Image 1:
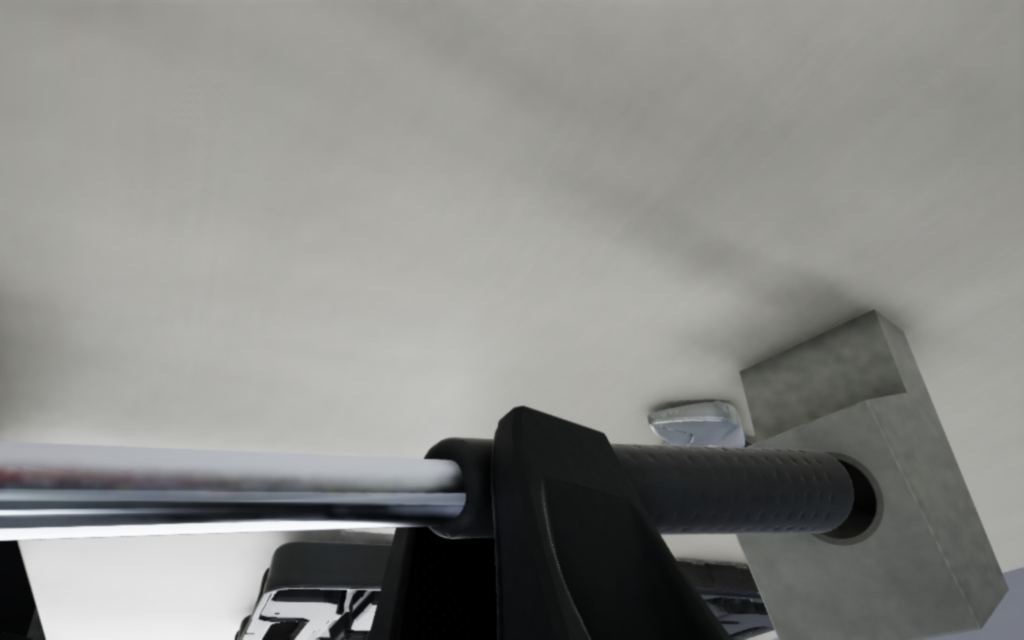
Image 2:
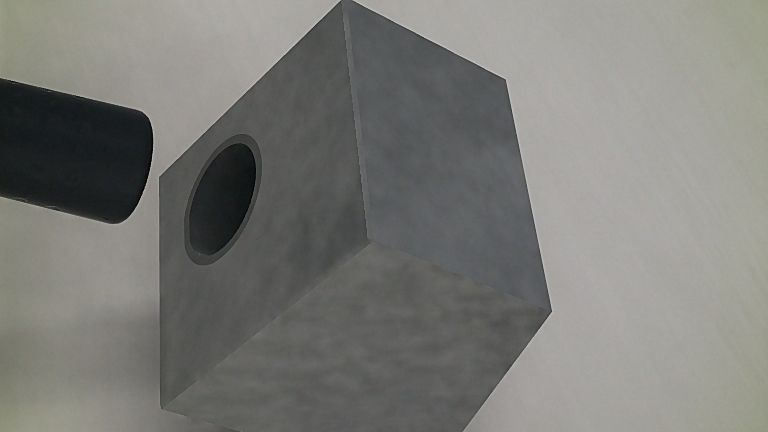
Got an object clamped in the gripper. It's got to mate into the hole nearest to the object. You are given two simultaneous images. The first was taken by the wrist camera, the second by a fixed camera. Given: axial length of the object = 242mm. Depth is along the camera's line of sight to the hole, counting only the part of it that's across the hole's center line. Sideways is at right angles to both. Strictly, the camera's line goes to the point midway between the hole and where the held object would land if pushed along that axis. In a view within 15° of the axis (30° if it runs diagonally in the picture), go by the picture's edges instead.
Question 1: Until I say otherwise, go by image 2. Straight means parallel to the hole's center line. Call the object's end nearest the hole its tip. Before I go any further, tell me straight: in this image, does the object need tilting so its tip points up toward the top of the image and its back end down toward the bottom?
No

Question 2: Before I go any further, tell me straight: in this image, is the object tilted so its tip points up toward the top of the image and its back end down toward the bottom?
Yes

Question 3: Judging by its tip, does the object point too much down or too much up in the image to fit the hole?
up

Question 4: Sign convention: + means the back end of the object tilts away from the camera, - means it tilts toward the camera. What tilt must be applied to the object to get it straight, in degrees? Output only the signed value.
-6

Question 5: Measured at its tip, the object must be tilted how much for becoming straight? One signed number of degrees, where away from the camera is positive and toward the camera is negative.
+6°

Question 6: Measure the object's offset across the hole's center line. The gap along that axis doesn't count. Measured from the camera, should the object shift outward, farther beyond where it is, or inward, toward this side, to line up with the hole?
Inward
